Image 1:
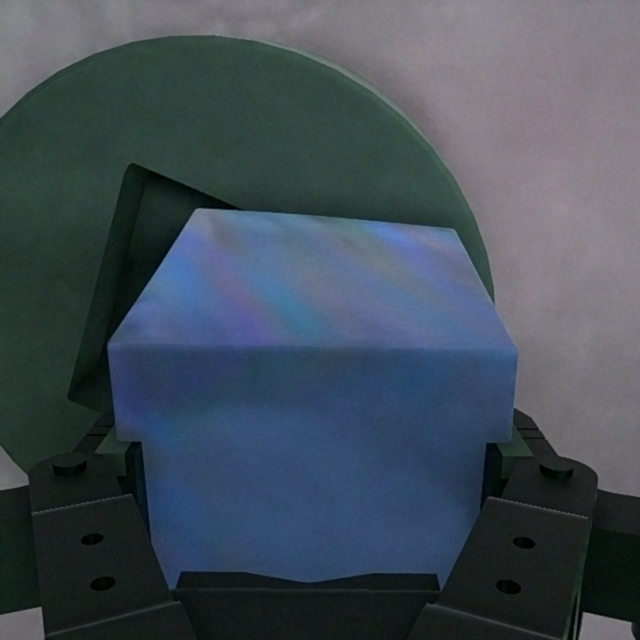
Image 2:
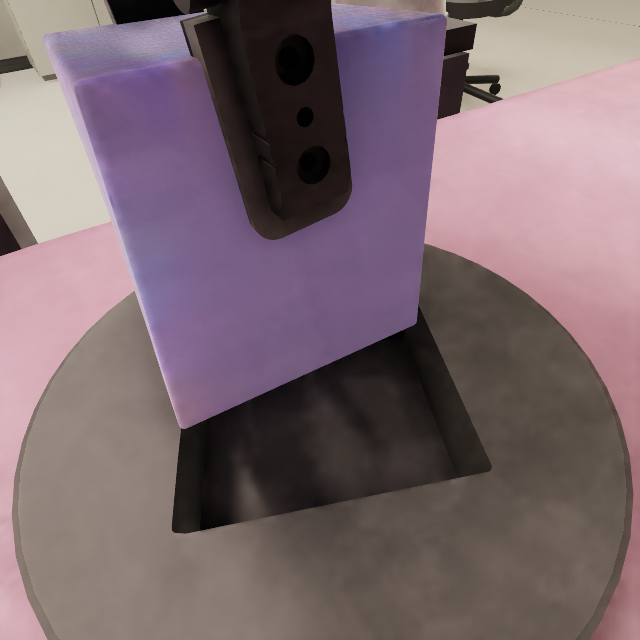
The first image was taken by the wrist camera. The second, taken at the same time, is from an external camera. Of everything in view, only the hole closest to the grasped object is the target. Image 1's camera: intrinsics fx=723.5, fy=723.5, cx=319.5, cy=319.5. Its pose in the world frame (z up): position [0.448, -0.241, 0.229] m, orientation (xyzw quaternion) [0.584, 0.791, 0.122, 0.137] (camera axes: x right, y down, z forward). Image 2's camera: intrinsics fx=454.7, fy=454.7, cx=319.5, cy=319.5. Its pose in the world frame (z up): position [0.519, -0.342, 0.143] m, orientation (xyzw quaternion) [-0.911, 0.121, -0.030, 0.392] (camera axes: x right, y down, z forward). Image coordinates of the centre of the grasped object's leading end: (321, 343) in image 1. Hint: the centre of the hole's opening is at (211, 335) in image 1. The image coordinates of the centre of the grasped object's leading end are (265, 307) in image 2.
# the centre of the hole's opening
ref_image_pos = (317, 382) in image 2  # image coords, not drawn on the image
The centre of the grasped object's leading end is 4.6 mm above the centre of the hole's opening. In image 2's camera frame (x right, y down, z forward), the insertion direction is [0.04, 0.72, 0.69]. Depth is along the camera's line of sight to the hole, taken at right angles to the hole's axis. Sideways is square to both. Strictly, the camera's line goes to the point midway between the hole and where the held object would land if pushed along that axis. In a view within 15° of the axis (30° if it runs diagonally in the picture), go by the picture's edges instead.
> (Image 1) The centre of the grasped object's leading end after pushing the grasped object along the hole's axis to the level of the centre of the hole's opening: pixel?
(323, 337)

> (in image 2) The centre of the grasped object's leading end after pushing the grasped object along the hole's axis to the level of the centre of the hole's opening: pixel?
(267, 318)

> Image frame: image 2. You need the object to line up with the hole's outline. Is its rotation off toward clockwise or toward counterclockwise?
It's off toward counterclockwise.

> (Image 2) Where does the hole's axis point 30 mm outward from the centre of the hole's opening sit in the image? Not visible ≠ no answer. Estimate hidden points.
(311, 303)

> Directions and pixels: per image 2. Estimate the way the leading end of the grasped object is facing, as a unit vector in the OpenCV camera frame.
[0.07, 0.76, 0.64]

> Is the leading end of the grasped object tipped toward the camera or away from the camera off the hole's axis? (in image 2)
toward

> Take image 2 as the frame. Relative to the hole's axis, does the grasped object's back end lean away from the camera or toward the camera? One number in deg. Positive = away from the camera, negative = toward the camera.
+4

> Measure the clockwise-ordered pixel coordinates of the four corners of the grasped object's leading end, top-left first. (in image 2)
(133, 289), (316, 231), (423, 329), (182, 432)

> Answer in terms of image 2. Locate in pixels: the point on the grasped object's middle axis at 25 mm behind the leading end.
(252, 239)

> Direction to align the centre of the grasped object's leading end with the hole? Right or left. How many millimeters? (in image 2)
right, 12 mm

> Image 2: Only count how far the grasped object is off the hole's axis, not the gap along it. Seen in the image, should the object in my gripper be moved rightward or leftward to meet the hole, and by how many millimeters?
Rightward, 12 mm

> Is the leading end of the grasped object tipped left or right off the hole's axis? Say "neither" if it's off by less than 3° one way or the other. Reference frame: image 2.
neither

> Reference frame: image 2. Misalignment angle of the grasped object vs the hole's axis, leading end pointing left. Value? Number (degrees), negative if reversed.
-1

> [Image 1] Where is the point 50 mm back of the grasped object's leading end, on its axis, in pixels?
(321, 436)

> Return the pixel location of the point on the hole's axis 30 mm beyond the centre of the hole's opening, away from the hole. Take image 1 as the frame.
(185, 380)

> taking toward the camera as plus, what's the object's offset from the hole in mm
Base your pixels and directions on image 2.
-29 mm

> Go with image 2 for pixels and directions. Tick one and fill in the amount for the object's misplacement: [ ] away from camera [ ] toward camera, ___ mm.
Away from camera, 29 mm

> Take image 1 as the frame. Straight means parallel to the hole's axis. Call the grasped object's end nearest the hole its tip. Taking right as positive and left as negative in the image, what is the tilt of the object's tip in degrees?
-4°

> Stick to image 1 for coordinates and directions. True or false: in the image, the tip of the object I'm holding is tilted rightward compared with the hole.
False
